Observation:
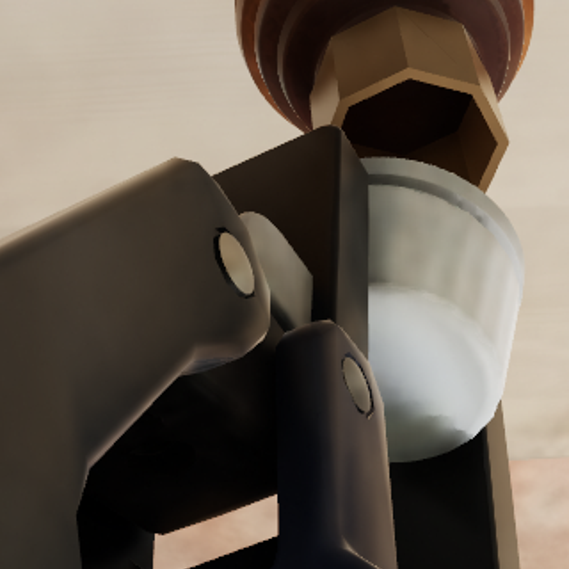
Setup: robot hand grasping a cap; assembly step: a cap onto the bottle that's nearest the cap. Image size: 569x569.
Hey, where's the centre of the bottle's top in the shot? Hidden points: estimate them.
(412, 152)

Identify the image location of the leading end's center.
(393, 260)

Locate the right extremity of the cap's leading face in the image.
(524, 257)

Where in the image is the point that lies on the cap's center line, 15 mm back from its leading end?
(374, 351)

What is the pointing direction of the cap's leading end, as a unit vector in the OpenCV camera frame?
[0.17, -0.65, 0.74]

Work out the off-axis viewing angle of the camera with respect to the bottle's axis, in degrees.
34 degrees

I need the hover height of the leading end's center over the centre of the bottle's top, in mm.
22.4 mm

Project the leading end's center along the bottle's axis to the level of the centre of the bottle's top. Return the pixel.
(375, 154)

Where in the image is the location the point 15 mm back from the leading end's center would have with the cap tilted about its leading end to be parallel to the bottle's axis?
(407, 346)

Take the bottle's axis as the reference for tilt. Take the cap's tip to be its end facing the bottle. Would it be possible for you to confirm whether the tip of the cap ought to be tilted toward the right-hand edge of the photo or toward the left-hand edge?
It ought to be tilted toward the left-hand edge.

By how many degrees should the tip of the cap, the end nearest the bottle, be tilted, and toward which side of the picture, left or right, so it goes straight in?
14° to the left

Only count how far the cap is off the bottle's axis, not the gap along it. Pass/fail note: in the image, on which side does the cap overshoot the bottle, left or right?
Left

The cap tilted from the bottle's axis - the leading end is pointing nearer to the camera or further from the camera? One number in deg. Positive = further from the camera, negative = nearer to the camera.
-1
